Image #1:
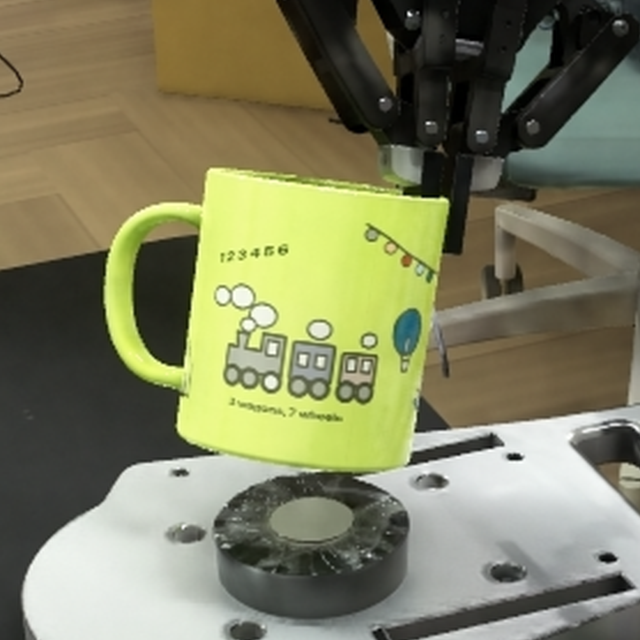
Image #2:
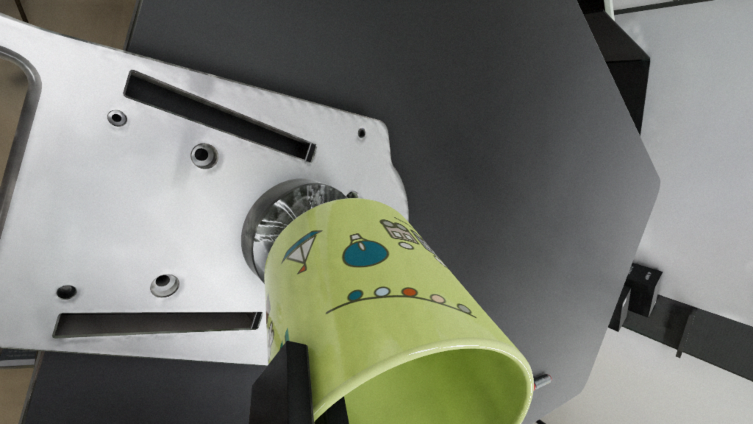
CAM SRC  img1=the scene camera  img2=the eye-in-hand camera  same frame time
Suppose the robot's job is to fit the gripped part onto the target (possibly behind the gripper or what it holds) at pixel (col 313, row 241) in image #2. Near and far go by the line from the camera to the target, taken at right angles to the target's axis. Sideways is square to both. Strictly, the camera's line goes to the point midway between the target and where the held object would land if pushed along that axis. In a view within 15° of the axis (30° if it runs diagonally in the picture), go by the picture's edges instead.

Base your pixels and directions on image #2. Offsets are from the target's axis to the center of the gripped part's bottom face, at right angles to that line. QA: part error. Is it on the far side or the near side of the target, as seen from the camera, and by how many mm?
Far side, 5.6 mm

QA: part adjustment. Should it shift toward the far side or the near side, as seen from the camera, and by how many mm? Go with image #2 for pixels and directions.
Near side, 5.6 mm

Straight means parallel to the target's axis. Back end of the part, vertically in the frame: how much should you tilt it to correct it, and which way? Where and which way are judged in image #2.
20°, up

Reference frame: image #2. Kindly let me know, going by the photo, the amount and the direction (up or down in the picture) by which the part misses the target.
Down, 2.3 mm

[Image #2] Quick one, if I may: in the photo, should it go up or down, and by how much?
Up, 2.3 mm

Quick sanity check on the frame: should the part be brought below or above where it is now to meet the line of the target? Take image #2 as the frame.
Above

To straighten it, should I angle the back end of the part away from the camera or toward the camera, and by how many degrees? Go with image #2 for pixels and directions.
Away from the camera, 11 degrees

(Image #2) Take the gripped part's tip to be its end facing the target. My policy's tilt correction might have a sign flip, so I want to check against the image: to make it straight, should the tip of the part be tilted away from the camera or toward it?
The tip should be tilted toward the camera.

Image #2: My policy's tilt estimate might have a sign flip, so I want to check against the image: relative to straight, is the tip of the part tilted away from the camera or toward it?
The tip is tilted away from the camera.
